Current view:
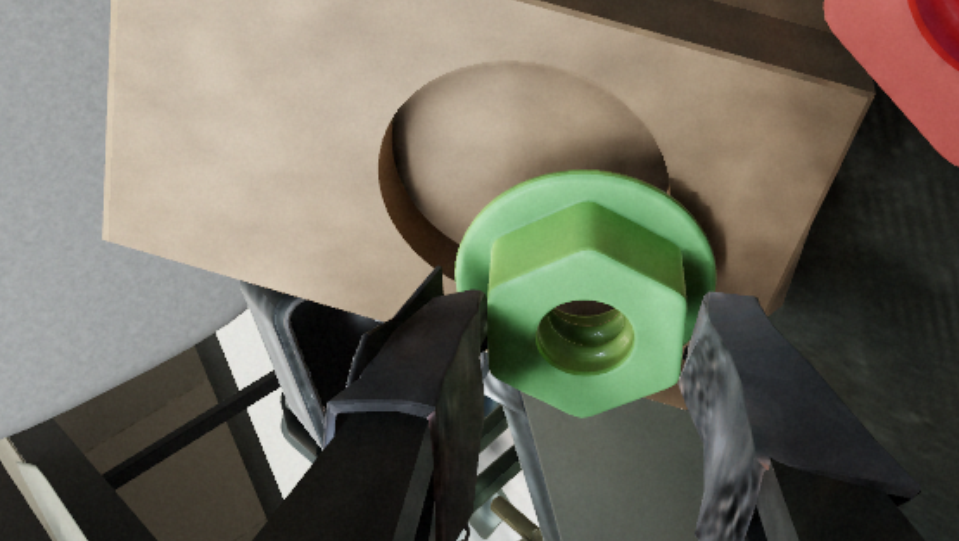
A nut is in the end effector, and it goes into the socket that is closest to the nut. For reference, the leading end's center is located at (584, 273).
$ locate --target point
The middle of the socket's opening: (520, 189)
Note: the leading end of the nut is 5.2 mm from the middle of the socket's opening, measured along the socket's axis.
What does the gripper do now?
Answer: Tilt the nut's back end 6° to the left and 3° further from the camera, pivoting on its leading end. Move the nut 0.011 m to the left and 0.008 m nearer to the camera. Then slide it straight in.

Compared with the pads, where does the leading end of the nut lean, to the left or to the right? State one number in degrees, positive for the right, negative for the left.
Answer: 1
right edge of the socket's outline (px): (667, 219)
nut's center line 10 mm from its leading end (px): (584, 323)
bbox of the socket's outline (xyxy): [378, 61, 669, 301]
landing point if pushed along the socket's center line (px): (587, 250)
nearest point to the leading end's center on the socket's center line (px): (515, 212)
